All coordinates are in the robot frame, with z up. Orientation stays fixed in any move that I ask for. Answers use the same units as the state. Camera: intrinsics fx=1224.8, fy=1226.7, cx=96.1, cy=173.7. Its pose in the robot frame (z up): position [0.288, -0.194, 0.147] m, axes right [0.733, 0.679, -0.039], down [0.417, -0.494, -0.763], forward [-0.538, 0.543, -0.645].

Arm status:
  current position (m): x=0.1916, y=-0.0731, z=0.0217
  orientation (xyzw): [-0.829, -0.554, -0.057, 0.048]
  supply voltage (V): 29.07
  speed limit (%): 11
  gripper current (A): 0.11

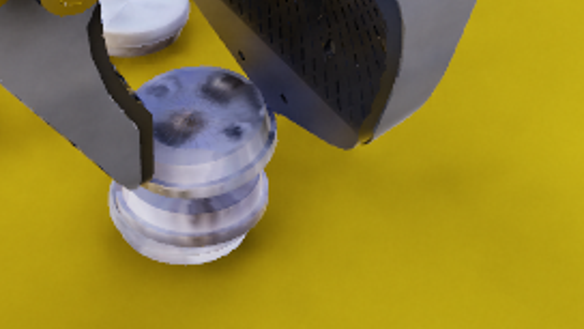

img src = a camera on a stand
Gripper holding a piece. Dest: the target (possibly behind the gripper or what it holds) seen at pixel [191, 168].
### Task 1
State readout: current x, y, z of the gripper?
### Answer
x=0.1916, y=-0.0731, z=0.0217

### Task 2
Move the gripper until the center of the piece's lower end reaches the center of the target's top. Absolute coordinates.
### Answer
x=0.1893, y=-0.0715, z=0.0140
